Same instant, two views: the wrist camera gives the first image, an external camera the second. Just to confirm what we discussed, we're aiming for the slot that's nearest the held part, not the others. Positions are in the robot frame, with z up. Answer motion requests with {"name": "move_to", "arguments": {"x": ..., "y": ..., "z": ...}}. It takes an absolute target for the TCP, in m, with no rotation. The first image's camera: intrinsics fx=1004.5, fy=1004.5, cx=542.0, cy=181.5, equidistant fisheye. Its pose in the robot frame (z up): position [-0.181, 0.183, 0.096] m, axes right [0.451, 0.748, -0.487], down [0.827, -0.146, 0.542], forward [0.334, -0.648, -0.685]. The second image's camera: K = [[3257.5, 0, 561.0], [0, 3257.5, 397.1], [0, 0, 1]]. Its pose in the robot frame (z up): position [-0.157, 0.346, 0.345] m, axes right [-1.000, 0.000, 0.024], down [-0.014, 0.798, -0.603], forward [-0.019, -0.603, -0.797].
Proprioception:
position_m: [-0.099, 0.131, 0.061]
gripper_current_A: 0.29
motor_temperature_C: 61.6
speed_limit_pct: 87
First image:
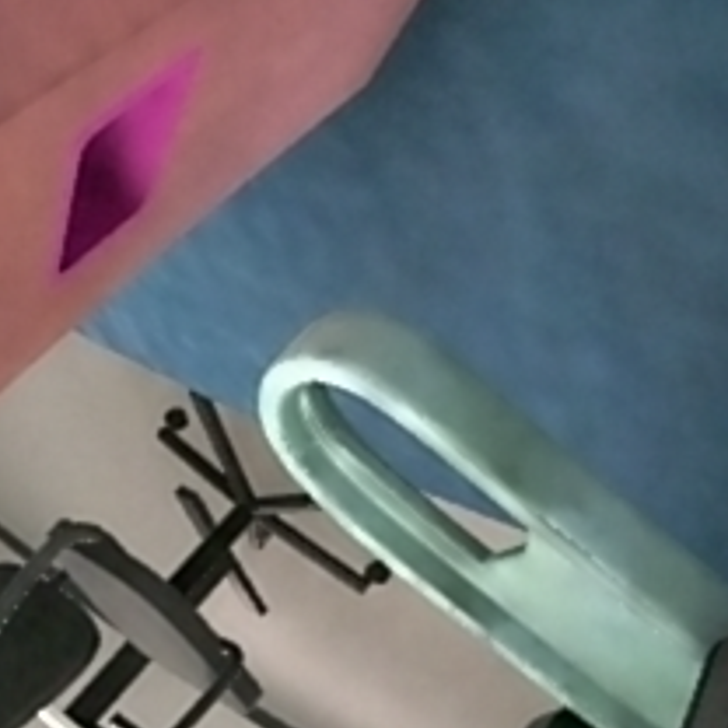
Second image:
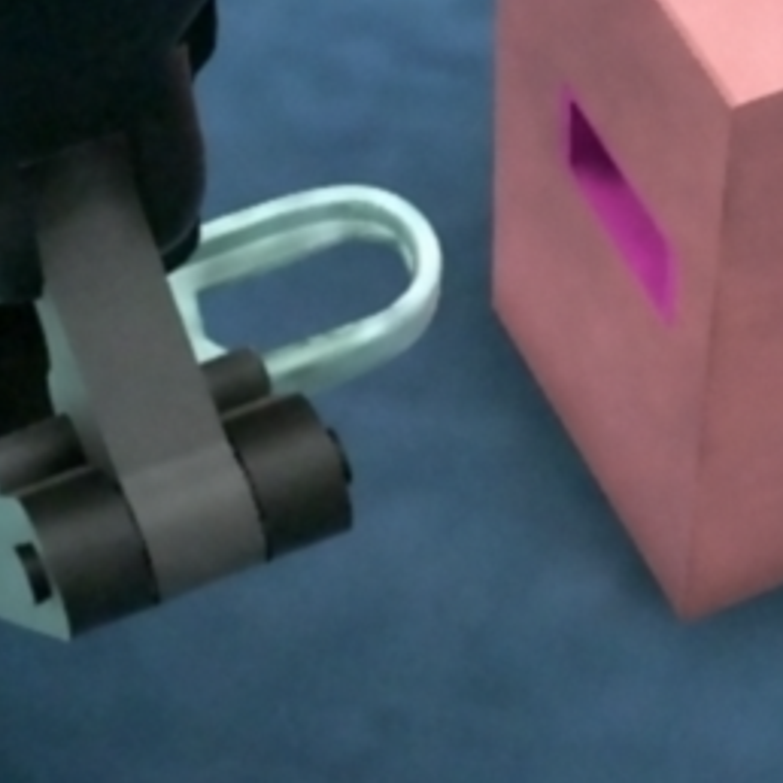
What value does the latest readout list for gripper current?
0.29 A
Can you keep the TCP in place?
{"name": "move_to", "arguments": {"x": -0.099, "y": 0.131, "z": 0.061}}
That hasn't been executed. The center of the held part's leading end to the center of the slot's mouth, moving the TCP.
{"name": "move_to", "arguments": {"x": -0.120, "y": 0.127, "z": 0.064}}
